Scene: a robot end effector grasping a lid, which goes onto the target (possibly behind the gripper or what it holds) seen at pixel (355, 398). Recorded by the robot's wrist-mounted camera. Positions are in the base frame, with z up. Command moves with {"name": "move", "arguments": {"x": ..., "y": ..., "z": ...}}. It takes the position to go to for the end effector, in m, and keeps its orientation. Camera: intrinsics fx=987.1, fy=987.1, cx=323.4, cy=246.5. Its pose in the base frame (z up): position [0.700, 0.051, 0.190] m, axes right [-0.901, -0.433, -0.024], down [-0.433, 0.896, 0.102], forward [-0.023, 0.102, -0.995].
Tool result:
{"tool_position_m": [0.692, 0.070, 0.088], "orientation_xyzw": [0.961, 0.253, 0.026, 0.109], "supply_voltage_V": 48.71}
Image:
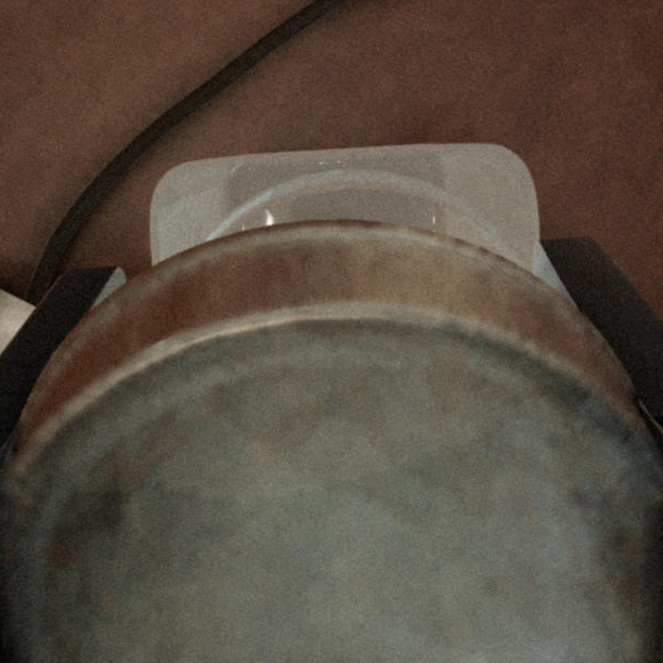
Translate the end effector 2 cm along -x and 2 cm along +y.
{"name": "move", "arguments": {"x": 0.672, "y": 0.090, "z": 0.088}}
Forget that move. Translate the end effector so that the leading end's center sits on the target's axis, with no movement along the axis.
{"name": "move", "arguments": {"x": 0.692, "y": 0.066, "z": 0.088}}
